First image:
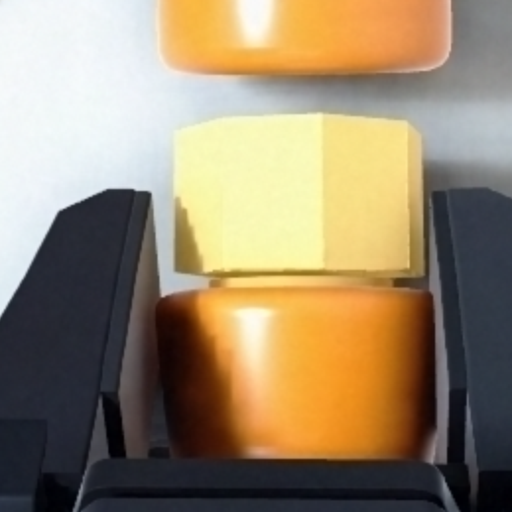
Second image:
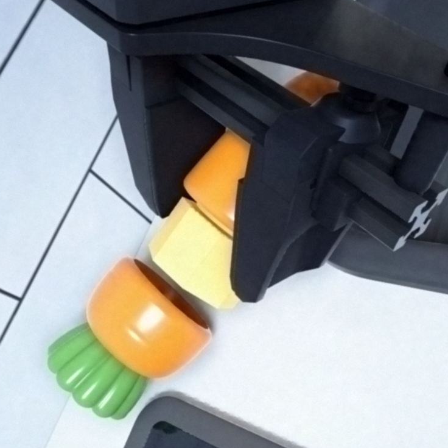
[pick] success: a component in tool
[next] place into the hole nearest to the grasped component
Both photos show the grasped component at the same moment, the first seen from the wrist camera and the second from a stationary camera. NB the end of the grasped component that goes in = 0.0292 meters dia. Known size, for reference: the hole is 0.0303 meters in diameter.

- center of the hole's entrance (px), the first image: [304, 70]
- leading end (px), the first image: [299, 132]
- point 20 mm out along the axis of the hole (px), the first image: [306, 229]
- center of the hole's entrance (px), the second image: [171, 294]
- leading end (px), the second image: [190, 277]
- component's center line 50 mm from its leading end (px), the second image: [297, 135]
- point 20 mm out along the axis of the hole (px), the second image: [217, 246]
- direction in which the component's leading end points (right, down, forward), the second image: [-0.60, 0.76, 0.24]
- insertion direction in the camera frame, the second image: [-0.69, 0.72, 0.06]
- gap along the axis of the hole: 7.8 mm
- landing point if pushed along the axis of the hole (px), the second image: [173, 295]
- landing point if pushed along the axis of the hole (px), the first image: [298, 71]

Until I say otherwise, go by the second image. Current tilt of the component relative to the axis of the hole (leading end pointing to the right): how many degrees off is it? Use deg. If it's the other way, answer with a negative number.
6.5

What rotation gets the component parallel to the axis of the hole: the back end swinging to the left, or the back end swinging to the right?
right

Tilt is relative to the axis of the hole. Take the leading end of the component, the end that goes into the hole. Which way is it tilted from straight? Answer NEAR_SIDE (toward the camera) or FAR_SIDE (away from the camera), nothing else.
FAR_SIDE

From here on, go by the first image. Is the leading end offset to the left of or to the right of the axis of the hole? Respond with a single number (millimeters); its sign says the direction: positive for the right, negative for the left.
-0.7

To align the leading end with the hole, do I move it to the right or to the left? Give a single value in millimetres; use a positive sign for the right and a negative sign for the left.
0.7
